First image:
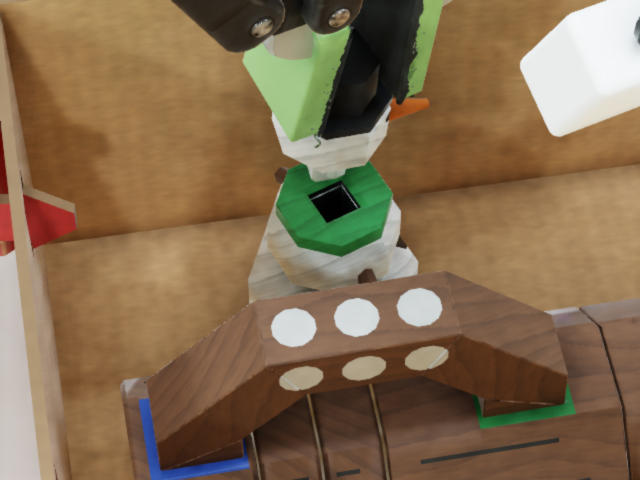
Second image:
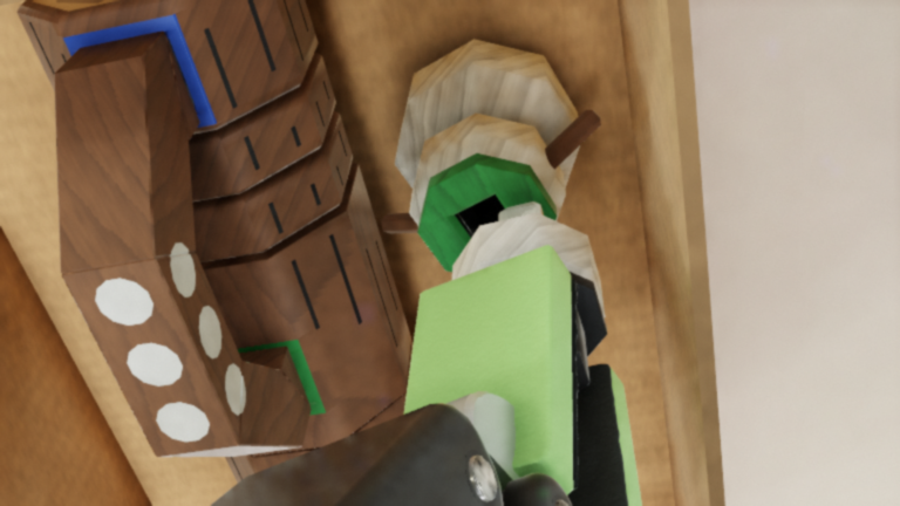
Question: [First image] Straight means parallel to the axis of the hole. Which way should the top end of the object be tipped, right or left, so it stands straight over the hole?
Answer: It should be tipped left.

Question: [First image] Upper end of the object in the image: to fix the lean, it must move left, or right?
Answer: left

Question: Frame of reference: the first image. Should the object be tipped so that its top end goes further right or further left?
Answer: left

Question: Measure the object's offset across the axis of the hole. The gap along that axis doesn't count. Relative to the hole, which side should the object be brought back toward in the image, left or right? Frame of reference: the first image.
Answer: Right

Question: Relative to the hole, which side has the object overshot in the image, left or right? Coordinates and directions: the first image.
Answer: Left

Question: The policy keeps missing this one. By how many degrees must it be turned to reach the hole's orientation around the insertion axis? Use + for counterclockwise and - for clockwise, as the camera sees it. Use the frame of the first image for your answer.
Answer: 14°

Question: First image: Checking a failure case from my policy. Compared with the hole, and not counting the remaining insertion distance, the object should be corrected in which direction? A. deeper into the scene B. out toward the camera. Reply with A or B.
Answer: B

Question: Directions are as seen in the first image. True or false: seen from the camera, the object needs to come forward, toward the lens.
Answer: True

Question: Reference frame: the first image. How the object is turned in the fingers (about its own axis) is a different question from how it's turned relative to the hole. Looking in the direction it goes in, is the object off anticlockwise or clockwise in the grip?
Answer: clockwise
